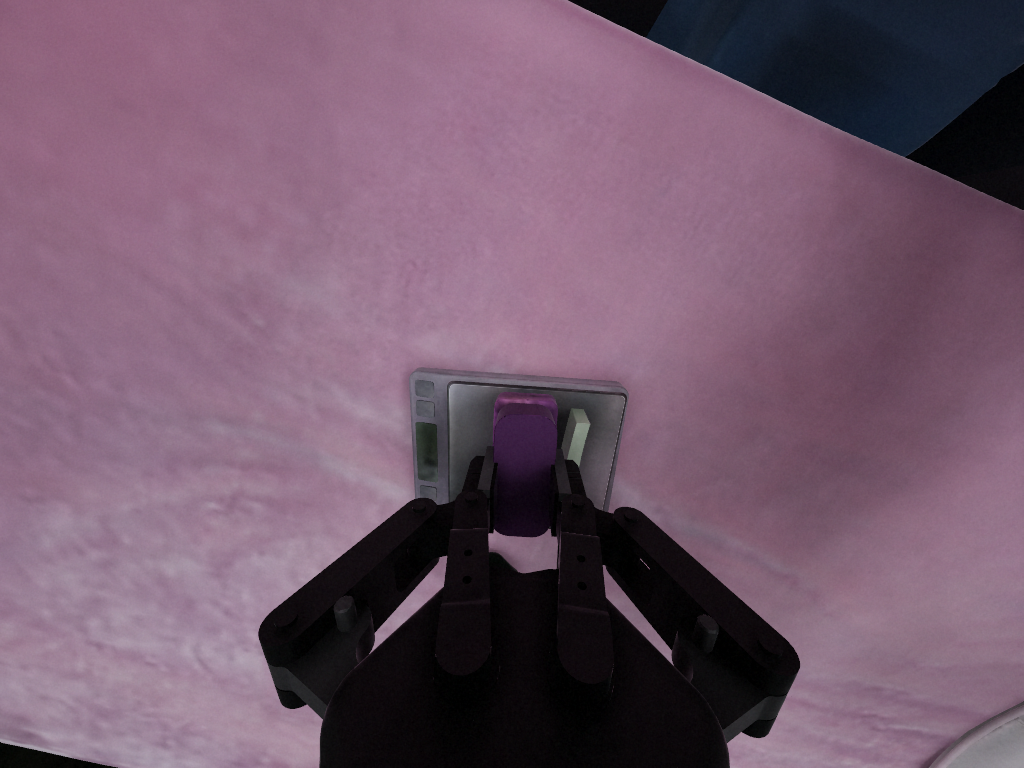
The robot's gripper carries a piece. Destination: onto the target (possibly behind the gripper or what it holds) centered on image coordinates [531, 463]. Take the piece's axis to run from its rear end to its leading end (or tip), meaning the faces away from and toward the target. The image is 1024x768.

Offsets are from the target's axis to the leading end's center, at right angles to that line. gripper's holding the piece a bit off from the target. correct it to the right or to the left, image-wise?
to the right

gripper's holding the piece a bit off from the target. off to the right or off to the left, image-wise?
to the left

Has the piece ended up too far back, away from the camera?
No

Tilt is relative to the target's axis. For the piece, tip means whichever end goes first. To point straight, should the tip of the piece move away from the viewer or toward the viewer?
toward
